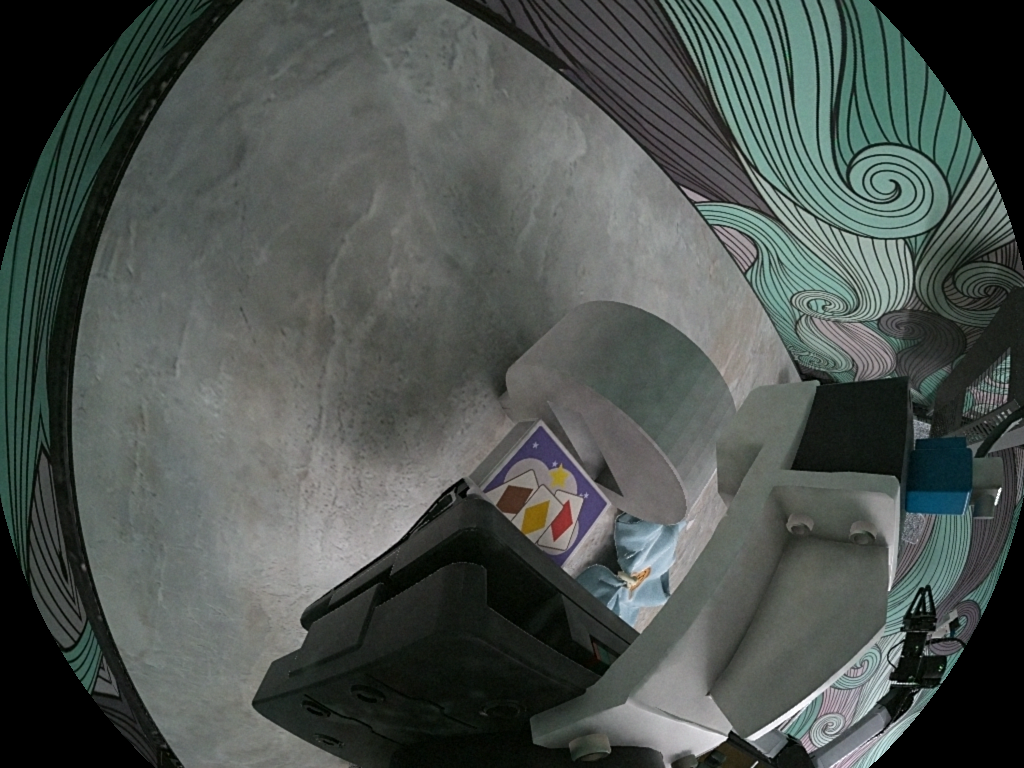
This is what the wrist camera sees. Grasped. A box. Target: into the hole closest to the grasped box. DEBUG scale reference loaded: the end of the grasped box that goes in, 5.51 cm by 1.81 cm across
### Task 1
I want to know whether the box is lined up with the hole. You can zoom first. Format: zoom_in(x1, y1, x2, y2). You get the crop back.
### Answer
zoom_in(470, 340, 660, 530)
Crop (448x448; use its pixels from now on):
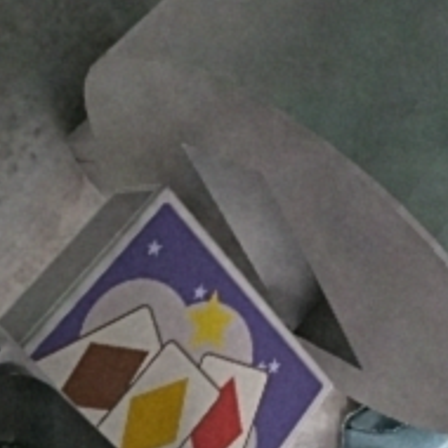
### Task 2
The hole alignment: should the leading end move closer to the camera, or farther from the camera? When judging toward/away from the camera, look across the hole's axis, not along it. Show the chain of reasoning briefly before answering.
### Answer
Leading end at [231, 287], hole at [280, 266]
Gap along the axis ≈ 4.9 mm
Pushed straight in, it lands at [247, 268]
Its miss has a component of 23.2 px farther from the camera
Scale that way ≈ 1.64 px/mm
Offset = 23.2 / 1.64 = 14.1 mm
=> Closer
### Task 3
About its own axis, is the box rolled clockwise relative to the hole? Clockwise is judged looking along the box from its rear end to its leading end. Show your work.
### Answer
Across its leading end, its midline runs from [141, 182] to [307, 376]
Matched to the hole, that would run from [173, 186] to [276, 366]
So it's rolled about 19° counterclockwise
=> No
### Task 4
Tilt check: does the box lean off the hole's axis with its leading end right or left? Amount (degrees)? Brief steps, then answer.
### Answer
Leading end at [231, 287]
30 mm back along its center line: [132, 408]
If it were straight, that would be at [122, 403]
The difference has a component of 10.2 px right
At about 5.5 px/mm, that's 10.2 / 5.5 = 1.9 mm
Its rear end leans asin(1.9 / 30) = 4° that way, so its leading end points left
=> 4 deg left
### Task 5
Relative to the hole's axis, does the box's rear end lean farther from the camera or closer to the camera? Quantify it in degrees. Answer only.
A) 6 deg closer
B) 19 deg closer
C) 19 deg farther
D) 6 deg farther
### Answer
A
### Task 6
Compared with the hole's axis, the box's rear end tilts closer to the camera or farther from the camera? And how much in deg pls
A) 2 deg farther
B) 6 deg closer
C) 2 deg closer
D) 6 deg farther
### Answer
B
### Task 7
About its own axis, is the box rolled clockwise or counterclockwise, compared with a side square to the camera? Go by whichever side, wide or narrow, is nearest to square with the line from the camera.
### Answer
Clockwise
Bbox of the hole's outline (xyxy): [179, 141, 363, 371]
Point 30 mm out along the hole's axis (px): [165, 394]
